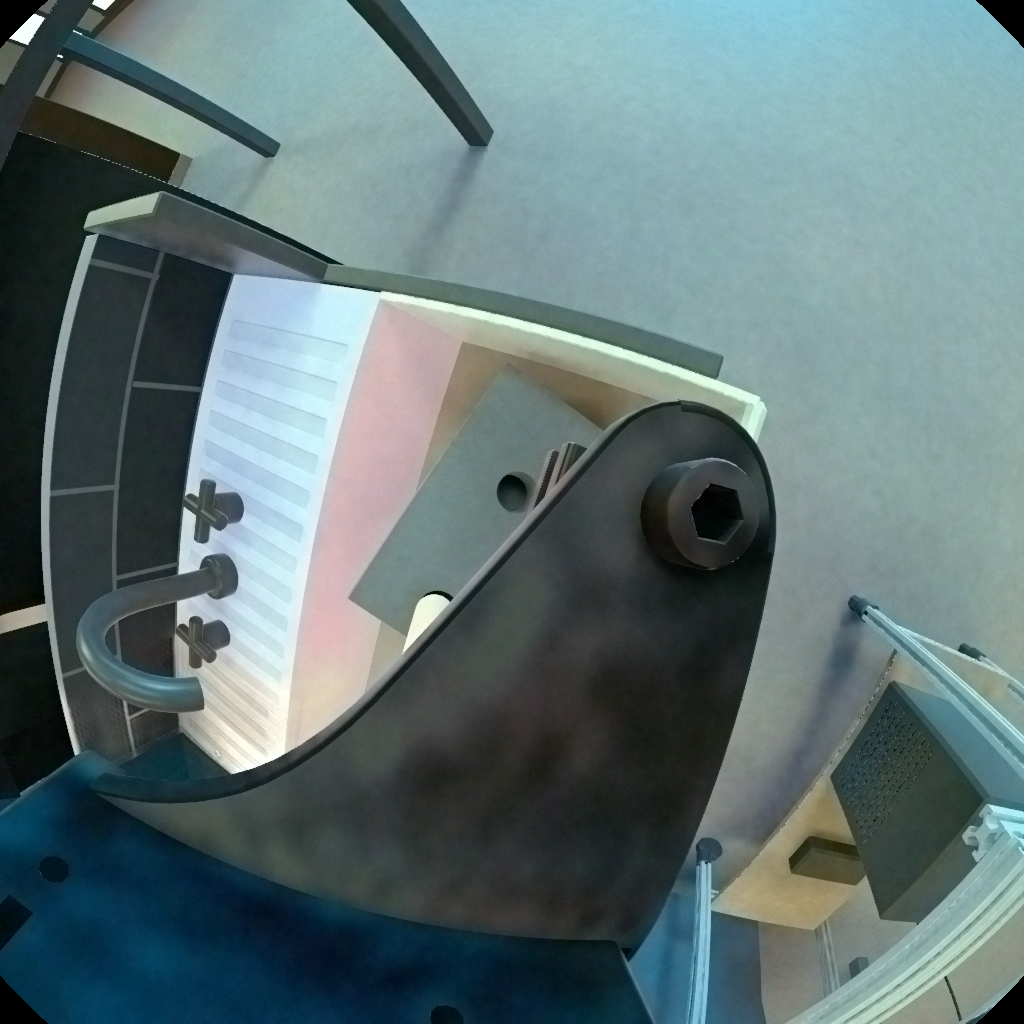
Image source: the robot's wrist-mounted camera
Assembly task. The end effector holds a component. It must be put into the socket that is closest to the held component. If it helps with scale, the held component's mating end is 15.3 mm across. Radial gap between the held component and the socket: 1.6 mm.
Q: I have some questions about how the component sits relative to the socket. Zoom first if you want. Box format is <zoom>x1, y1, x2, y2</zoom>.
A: <zoom>390, 540, 500, 650</zoom>
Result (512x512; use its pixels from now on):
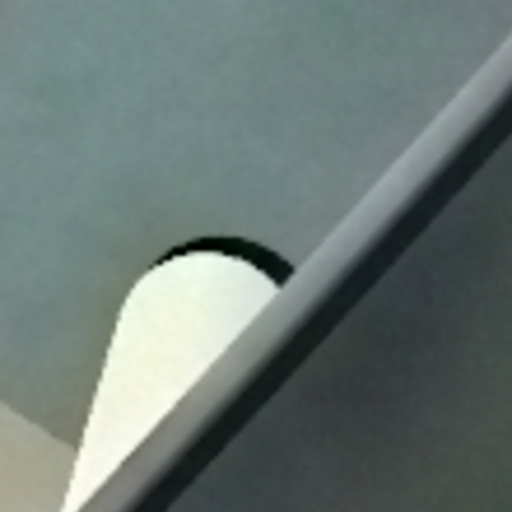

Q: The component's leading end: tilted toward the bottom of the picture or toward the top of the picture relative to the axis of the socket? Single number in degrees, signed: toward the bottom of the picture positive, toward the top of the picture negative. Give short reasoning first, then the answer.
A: Leading end at [206, 339]
10 mm back along its center line: [203, 366]
If it were straight, that would be at [204, 368]
The difference has a component of 1.6 px toward the top of the picture
At about 12.16 px/mm, that's 1.6 / 12.16 = 0.1 mm
Its back end leans asin(0.1 / 10) = 1° that way, so its leading end points toward the bottom of the picture
Answer: 1

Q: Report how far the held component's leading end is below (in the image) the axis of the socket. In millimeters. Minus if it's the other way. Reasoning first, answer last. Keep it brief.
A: Leading end at [206, 339], socket at [221, 330]
Gap along the axis ≈ 23.5 mm
Pushed straight in, it lands at [208, 282]
Its miss has a component of 48.0 px toward the top of the picture
Scale that way ≈ 10.31 px/mm
Offset = 48.0 / 10.31 = 4.7 mm
Answer: -4.7

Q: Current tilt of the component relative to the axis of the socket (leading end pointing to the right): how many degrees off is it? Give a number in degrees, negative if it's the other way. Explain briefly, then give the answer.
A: Leading end at [206, 339]
10 mm back along its center line: [203, 366]
If it were straight, that would be at [204, 368]
The difference has a component of 1.2 px to the left
At about 12.57 px/mm, that's 1.2 / 12.57 = 0.1 mm
Its back end leans asin(0.1 / 10) = 1° that way, so its leading end points to the right
Answer: 1

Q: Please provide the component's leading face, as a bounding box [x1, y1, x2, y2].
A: [117, 252, 295, 425]

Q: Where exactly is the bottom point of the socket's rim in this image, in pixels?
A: [224, 423]

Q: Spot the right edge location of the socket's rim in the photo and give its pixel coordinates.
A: [318, 328]

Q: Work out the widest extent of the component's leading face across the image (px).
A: 179

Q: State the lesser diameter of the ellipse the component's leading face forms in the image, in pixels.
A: 172

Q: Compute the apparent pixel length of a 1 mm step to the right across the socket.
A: 10.6

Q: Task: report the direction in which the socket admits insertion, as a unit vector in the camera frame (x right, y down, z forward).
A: [-0.15, -0.02, 0.99]

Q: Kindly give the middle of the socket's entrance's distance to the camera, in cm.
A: 21.2 cm

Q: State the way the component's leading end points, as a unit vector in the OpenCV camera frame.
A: [-0.14, -0.01, 0.99]

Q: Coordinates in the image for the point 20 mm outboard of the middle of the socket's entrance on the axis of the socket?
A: [220, 382]

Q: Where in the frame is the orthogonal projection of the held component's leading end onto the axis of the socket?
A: [220, 392]
